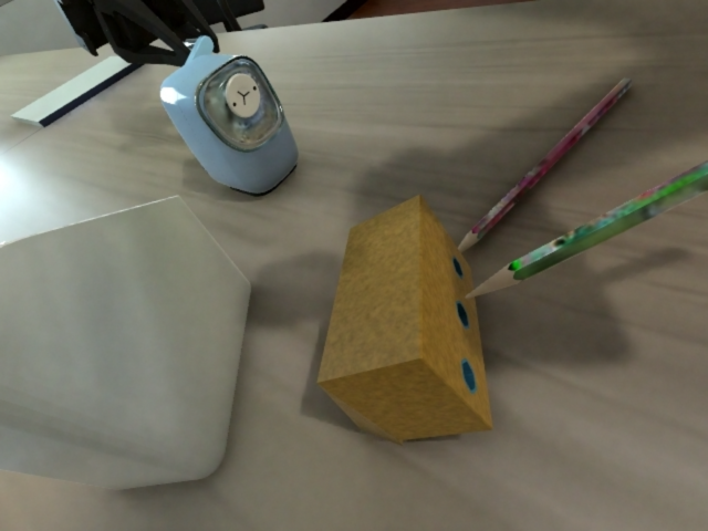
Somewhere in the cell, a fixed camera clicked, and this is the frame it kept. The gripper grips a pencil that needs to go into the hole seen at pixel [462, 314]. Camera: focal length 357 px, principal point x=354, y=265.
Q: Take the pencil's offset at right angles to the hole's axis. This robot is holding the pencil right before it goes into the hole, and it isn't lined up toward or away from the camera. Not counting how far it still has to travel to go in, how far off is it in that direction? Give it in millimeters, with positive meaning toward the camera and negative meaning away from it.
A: +7.5 mm
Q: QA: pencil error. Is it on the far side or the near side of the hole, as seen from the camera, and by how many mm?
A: Near side, 7.5 mm
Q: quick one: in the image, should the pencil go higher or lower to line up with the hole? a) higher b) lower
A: b
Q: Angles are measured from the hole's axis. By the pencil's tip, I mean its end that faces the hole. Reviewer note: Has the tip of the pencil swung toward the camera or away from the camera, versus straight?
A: The tip has swung 4° away from the camera.
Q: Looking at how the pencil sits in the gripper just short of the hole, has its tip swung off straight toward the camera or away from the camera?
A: Its tip has swung 4° away from the camera.
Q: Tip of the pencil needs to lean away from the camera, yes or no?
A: No
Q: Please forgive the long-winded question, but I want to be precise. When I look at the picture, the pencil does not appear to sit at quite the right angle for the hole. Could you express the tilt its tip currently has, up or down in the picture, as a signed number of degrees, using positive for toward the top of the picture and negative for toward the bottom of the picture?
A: -9°
